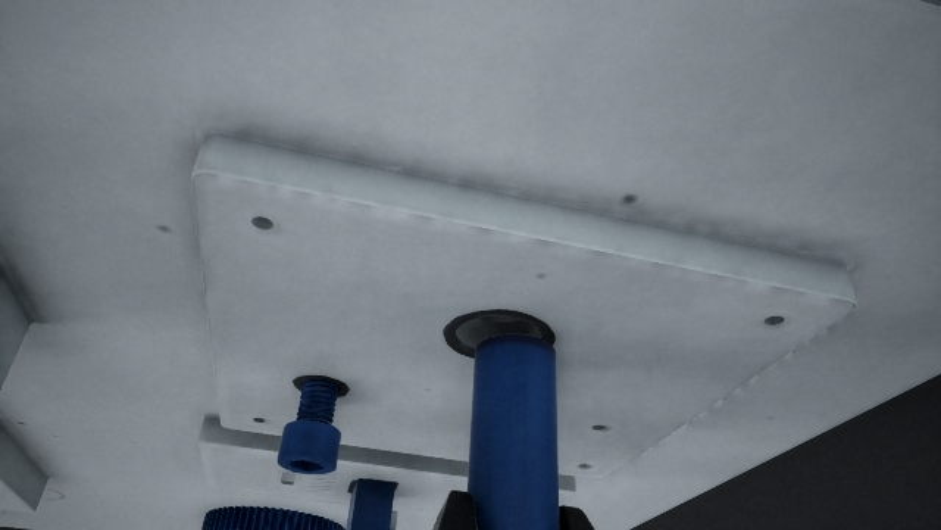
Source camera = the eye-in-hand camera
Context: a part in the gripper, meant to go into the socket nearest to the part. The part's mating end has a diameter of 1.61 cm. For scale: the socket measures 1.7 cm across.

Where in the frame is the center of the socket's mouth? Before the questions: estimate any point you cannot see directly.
(498, 337)

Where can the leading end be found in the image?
(515, 351)

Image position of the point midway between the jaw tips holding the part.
(517, 507)

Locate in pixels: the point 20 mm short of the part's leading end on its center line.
(513, 449)

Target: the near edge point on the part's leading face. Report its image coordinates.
(516, 331)

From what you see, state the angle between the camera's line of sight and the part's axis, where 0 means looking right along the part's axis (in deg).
63

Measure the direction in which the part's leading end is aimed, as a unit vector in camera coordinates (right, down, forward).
[0.05, -0.83, 0.56]

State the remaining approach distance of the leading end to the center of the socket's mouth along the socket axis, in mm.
1.2 mm

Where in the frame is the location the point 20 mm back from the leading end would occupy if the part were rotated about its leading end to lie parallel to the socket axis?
(513, 449)

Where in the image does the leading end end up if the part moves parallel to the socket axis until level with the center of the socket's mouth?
(515, 345)

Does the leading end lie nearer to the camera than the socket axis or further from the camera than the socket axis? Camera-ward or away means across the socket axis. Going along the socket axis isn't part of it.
Further

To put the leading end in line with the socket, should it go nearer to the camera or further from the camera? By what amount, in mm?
3.2 mm nearer

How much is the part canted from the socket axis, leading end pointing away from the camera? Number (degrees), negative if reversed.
0

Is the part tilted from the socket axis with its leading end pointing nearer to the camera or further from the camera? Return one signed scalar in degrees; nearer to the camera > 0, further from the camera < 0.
0

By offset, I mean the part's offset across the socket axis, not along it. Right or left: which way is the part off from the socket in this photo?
It's off to the right.
